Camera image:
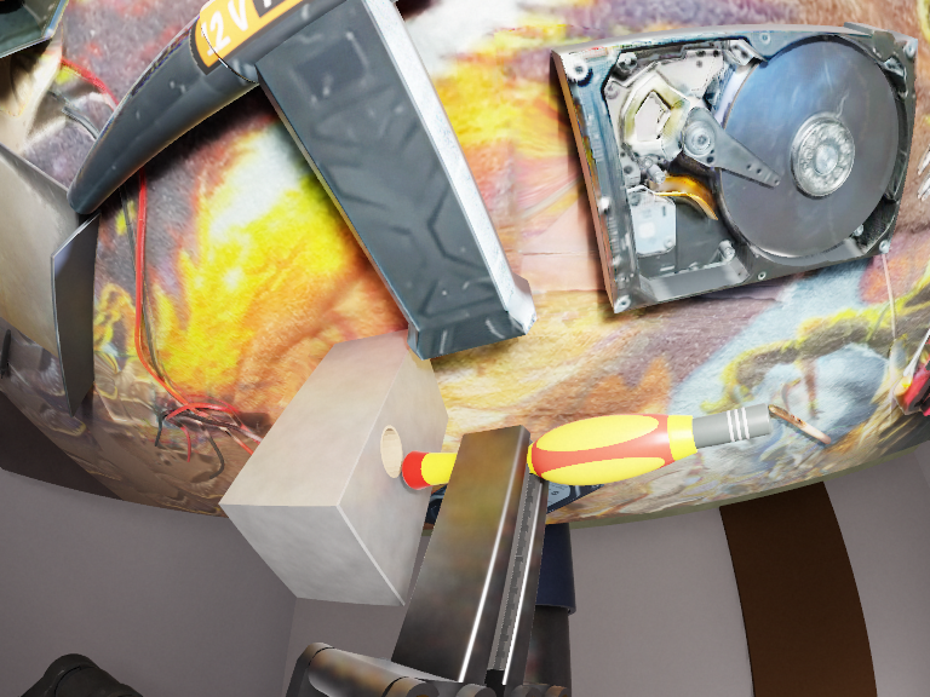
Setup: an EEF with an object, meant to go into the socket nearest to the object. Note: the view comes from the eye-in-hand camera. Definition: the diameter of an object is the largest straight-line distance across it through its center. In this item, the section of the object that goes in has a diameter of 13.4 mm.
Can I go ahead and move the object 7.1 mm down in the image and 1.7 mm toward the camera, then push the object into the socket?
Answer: No. That move goes the wrong way. Tilt the object's rear end 24° away from the camera, pivoting on its leading end. Shift the object 7.1 mm up in the image and 1.7 mm toward the camera. Then slide it straight in.

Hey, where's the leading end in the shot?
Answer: (413, 470)

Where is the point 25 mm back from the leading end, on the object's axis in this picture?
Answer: (471, 466)

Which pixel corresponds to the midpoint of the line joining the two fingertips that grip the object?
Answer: (505, 453)

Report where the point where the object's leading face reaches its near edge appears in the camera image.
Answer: (399, 471)

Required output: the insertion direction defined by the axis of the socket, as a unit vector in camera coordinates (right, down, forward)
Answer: [-0.96, 0.17, 0.21]

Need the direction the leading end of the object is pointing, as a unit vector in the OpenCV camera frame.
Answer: [-0.78, 0.23, 0.58]

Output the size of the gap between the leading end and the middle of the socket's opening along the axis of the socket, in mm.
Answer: 6.4

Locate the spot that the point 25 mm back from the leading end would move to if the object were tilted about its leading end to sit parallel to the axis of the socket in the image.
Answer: (484, 463)

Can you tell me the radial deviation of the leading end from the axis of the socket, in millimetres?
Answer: 7.3
